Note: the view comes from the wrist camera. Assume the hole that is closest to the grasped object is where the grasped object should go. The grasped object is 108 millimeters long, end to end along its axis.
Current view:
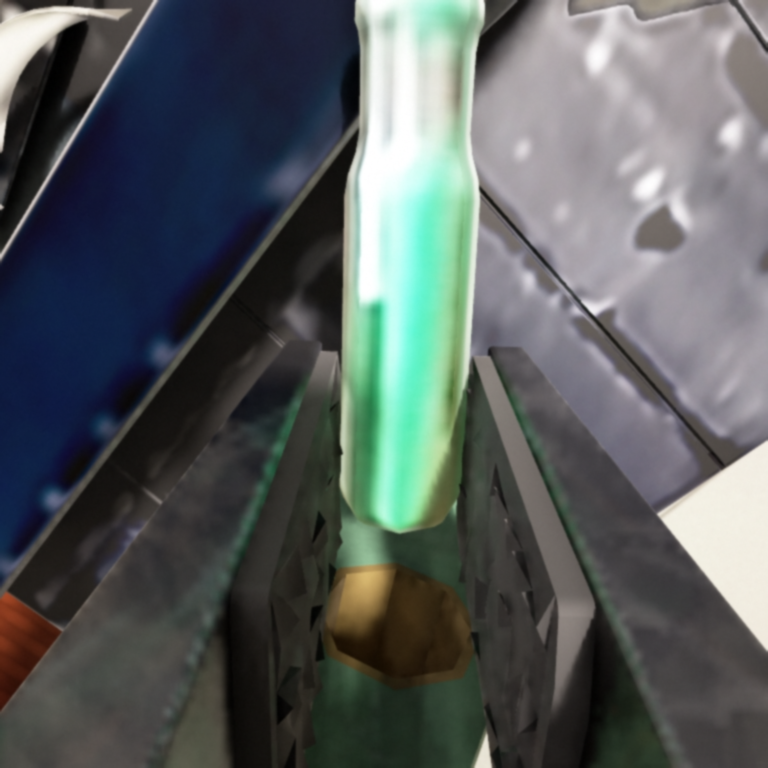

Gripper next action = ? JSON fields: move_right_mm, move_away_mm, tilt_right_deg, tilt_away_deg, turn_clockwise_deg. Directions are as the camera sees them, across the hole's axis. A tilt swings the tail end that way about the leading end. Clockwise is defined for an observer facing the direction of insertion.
{"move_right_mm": 2.8, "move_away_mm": -1.5, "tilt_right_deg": 9, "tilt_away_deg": 0, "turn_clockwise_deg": 0}
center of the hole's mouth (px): (396, 618)
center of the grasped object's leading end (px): (399, 506)
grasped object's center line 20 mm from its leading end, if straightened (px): (436, 350)
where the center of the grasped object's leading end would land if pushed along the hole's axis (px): (376, 604)
